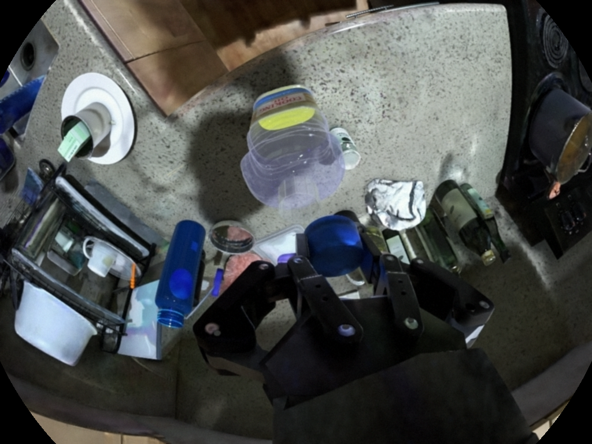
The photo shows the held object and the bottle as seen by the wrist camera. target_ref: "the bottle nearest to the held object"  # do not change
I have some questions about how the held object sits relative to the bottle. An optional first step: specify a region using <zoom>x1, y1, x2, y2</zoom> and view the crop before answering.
<zoom>240, 160, 390, 310</zoom>
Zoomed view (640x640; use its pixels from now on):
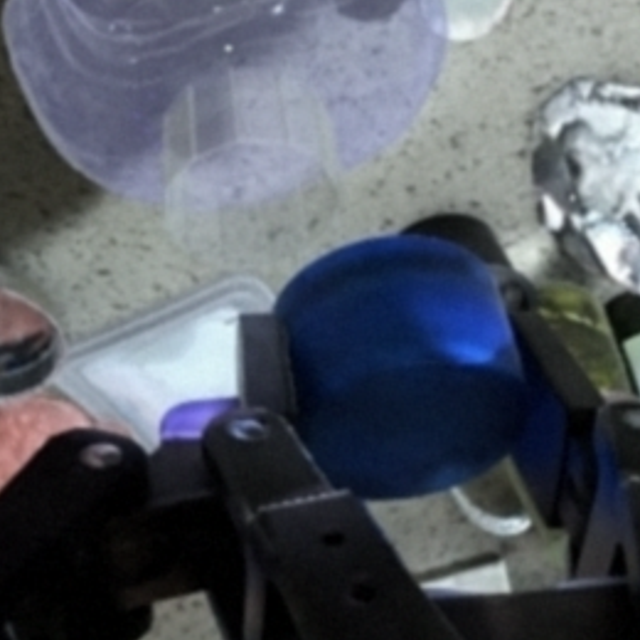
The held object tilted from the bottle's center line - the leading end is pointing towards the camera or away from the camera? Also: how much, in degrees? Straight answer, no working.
1 degree away
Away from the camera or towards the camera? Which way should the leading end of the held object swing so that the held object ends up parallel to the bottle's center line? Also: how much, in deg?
1 degree towards
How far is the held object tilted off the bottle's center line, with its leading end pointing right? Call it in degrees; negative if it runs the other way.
1
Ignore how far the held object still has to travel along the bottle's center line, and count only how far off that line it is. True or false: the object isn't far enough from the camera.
False
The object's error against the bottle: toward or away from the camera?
Away
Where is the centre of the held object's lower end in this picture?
(384,314)
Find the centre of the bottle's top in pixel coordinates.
(253,207)
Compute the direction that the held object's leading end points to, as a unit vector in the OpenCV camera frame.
[-0.05, -0.73, 0.68]
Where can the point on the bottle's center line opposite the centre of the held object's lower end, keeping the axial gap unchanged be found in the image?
(266,319)
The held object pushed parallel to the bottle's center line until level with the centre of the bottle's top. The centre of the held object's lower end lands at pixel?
(360,204)
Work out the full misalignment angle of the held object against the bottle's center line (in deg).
1
